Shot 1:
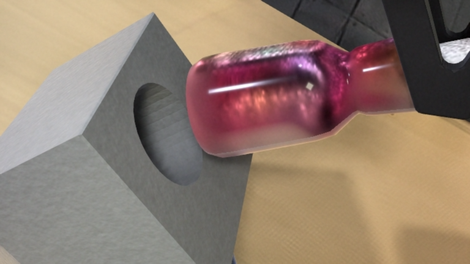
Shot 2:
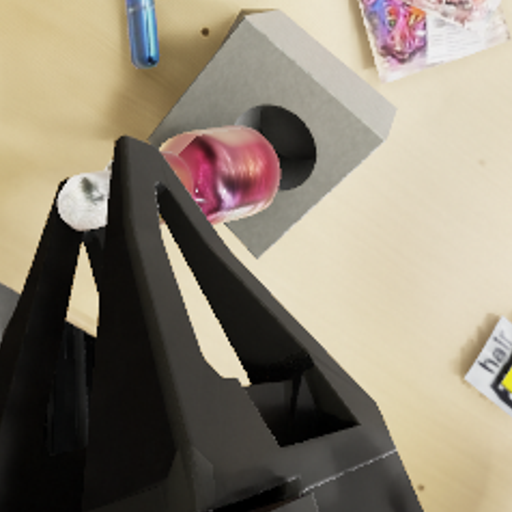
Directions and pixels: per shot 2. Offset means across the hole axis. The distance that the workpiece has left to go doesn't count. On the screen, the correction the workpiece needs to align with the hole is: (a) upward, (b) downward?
(a) upward
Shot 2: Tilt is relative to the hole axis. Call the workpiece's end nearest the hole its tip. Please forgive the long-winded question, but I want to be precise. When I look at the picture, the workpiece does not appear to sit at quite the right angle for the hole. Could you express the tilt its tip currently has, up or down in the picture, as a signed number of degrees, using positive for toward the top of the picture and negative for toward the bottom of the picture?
-11.2°
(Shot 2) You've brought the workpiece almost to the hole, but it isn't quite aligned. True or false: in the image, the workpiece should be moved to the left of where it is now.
False
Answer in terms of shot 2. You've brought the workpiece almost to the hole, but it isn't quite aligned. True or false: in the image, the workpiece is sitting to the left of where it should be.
True
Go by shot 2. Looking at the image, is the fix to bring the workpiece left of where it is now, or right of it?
The fix is to bring it right.
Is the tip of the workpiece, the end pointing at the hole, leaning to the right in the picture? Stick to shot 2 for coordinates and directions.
Yes
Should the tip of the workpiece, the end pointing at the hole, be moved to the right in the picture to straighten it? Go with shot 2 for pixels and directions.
No
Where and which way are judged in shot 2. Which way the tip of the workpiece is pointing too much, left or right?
It points too much to the right.
